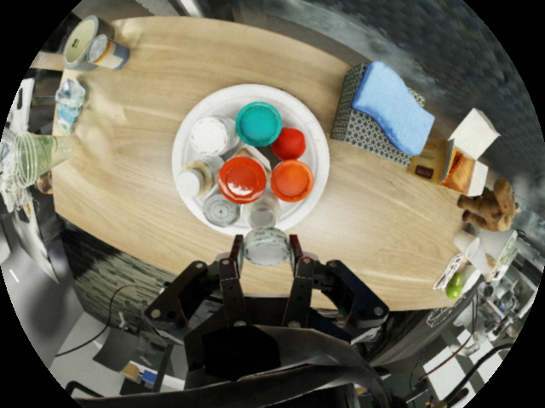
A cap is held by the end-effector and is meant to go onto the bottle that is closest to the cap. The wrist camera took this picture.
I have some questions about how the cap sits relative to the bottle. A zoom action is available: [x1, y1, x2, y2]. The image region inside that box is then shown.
[220, 180, 320, 280]
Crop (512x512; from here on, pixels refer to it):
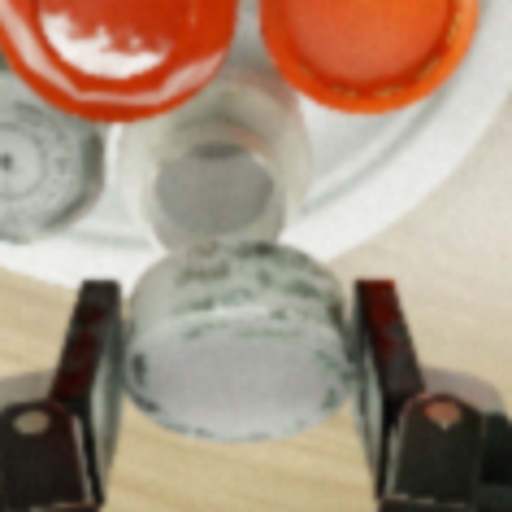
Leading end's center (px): (236, 305)
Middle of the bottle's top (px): (213, 210)
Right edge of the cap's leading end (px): (344, 303)
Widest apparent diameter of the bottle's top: 148 px
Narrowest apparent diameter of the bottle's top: 134 px
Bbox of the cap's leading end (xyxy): [129, 232, 344, 366]
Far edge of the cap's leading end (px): (237, 367)
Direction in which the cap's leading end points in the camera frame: [-0.04, -0.65, 0.76]
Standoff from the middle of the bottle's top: 0.038 m
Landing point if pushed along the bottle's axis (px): (233, 208)
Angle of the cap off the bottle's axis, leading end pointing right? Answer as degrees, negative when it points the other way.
0
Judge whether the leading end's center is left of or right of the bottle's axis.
Right
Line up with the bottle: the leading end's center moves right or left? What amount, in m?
Left, 0.004 m
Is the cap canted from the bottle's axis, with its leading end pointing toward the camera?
Yes
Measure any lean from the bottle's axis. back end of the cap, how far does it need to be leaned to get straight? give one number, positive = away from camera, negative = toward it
-19°
